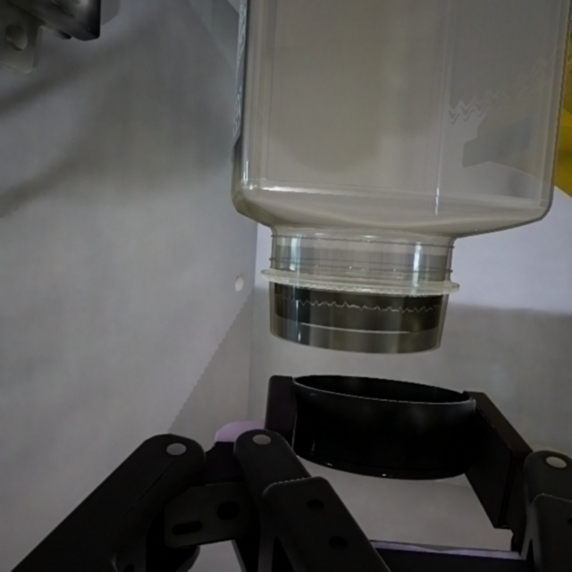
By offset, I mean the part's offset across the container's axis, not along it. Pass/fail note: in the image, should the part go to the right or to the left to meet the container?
To the left
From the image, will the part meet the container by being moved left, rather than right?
Yes
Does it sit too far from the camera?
Yes.
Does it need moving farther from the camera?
No.
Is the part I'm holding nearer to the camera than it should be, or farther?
It's farther than it should be.
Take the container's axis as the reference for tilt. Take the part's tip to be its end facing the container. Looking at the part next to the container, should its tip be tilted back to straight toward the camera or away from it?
Its tip should be tilted back toward the camera.
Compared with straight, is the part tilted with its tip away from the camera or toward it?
It's tilted with its tip away from the camera.
